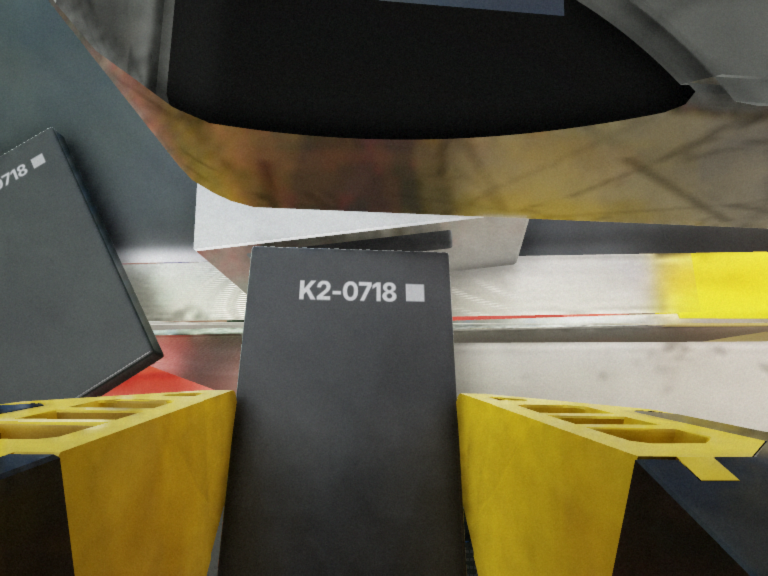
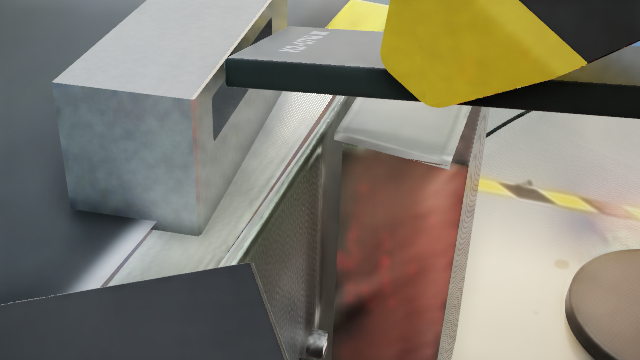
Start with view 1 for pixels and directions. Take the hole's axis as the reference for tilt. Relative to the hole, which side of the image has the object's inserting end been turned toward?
Right
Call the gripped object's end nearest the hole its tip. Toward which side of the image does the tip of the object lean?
Right
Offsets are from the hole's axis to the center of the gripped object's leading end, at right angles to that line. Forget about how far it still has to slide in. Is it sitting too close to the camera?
Yes
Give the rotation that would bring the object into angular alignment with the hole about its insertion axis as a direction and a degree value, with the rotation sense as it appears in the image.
anticlockwise 11.6 deg
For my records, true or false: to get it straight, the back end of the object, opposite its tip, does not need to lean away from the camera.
False
